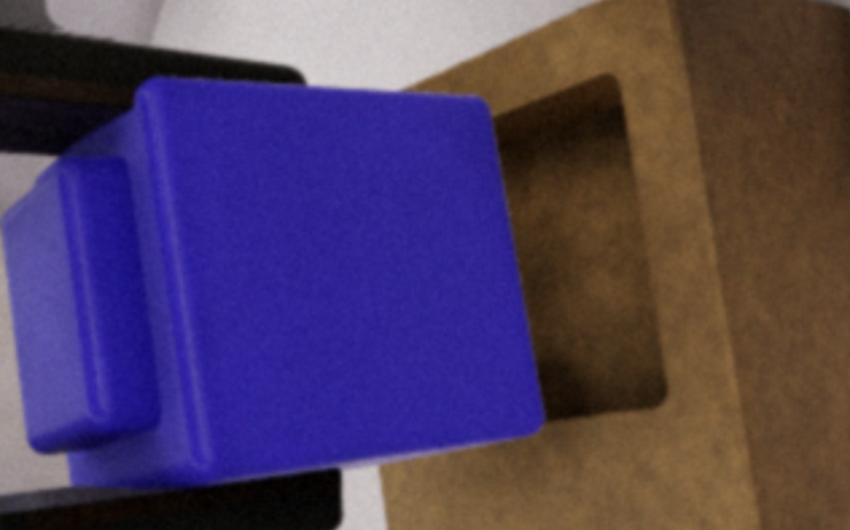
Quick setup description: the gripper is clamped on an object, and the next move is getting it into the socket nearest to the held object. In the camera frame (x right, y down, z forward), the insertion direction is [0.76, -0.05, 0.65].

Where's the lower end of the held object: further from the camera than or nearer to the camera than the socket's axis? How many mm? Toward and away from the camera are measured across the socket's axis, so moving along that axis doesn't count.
4.1 mm further

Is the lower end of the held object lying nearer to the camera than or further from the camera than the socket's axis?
further

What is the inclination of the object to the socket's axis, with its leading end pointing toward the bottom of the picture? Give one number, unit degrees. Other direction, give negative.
-1

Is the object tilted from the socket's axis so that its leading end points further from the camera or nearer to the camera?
nearer

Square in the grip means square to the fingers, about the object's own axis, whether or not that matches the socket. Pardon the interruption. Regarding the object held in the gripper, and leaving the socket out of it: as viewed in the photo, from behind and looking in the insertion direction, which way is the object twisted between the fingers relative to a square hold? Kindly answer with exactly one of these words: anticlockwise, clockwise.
anticlockwise

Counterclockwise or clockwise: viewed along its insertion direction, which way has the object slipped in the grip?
It has slipped counterclockwise in the grip.

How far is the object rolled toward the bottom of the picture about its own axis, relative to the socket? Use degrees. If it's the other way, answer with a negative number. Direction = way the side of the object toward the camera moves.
-3

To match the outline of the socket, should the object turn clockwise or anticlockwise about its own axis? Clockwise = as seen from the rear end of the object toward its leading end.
clockwise
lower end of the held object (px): [434, 291]
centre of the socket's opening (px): [532, 264]
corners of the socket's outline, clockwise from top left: [418, 146], [617, 68], [670, 405], [458, 433]
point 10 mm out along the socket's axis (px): [471, 265]
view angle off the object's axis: 53 degrees
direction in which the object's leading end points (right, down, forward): [0.82, -0.06, 0.57]
